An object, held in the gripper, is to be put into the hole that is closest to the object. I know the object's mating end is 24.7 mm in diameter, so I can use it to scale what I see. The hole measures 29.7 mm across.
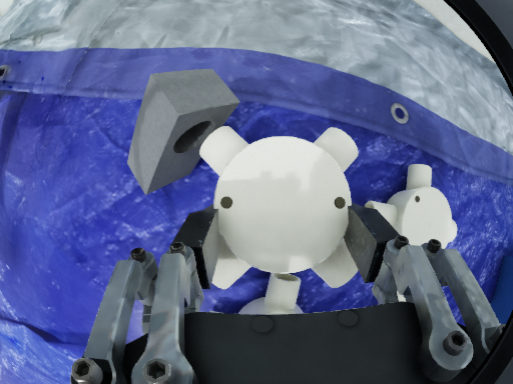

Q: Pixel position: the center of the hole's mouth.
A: [194, 137]

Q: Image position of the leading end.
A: [215, 141]

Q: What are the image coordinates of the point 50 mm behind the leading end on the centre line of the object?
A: [274, 200]

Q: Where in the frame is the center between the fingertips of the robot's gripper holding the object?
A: [280, 199]

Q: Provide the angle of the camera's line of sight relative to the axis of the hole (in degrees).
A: 67 degrees

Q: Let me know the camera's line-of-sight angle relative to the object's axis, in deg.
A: 67 degrees

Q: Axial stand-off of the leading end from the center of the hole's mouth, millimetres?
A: 9 mm

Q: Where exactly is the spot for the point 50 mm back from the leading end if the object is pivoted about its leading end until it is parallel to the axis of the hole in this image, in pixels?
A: [264, 209]

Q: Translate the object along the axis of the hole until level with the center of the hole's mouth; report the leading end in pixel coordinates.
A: [206, 129]

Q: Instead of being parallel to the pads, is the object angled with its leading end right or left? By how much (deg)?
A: left, 44 degrees

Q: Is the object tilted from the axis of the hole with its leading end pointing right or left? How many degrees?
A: left, 8 degrees

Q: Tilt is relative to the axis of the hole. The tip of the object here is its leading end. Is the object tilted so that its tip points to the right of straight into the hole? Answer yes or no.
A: no

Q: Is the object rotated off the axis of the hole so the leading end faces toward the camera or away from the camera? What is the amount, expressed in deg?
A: away, 5 degrees
